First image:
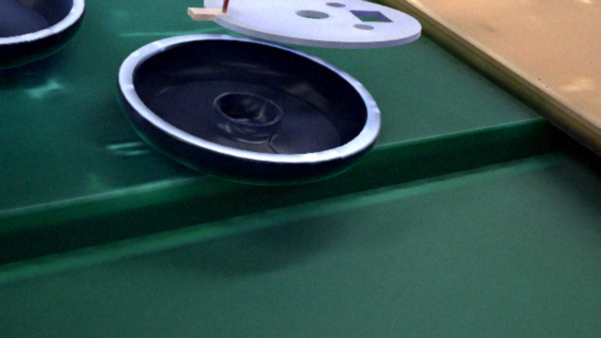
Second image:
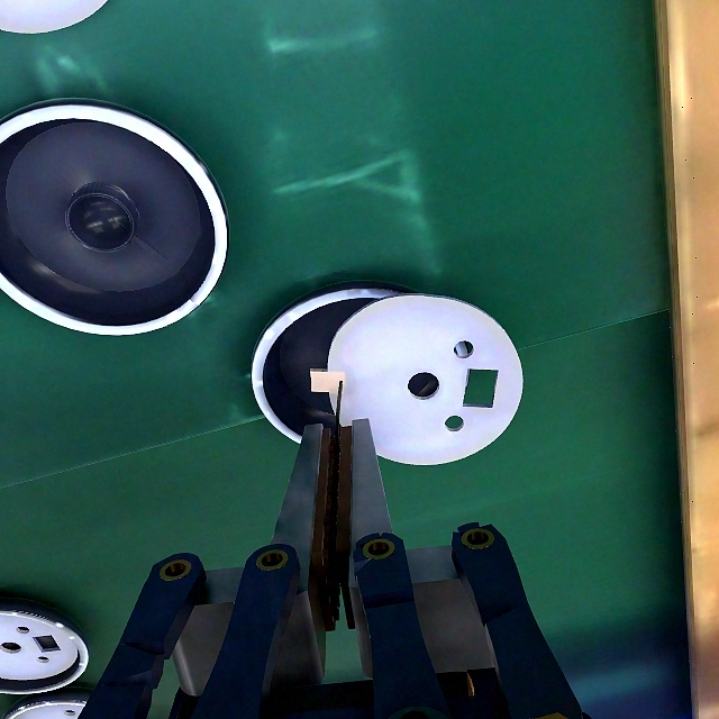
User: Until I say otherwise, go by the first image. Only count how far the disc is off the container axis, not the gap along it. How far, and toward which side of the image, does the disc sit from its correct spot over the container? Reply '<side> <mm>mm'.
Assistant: right 10mm
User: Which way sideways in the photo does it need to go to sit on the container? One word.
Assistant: left
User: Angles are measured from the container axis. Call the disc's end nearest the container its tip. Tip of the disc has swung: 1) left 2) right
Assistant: 2
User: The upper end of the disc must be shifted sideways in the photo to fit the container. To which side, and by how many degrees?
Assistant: Right, 6°
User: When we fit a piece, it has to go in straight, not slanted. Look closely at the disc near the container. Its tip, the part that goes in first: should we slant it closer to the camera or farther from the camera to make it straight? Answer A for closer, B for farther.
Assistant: B
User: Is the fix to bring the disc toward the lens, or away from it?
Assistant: Toward the lens, 15 mm.
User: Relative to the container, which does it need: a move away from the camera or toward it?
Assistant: toward
